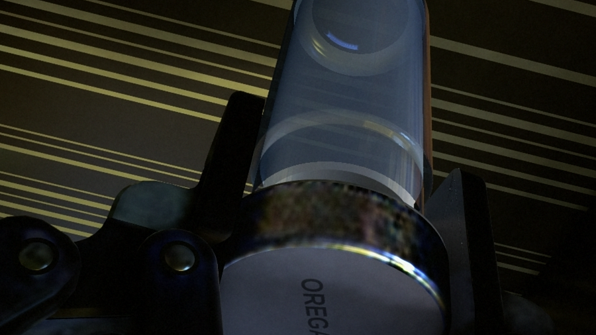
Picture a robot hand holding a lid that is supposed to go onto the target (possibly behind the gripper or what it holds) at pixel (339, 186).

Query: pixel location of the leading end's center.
[328, 259]
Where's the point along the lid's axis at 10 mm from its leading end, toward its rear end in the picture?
[323, 304]
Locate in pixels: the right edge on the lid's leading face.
[446, 274]
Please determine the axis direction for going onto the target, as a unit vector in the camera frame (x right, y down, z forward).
[0.13, -0.66, 0.74]
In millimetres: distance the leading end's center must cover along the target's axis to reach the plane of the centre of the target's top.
30.4 mm
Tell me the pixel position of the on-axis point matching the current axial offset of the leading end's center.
[325, 295]
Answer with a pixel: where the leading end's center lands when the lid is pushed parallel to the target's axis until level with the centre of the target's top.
[342, 151]
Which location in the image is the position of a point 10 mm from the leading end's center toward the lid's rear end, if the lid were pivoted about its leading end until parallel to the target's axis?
[323, 304]
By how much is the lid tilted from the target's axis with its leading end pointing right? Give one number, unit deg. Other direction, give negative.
-0.4
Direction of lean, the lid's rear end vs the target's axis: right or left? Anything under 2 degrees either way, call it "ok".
ok
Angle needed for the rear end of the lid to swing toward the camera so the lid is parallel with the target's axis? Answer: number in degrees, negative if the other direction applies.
0.7
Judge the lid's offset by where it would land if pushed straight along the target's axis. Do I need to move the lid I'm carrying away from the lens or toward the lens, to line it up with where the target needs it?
I need to move it away from the lens.
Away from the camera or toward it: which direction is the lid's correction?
Away from the camera.
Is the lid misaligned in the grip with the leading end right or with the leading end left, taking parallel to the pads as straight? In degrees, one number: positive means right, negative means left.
0.8
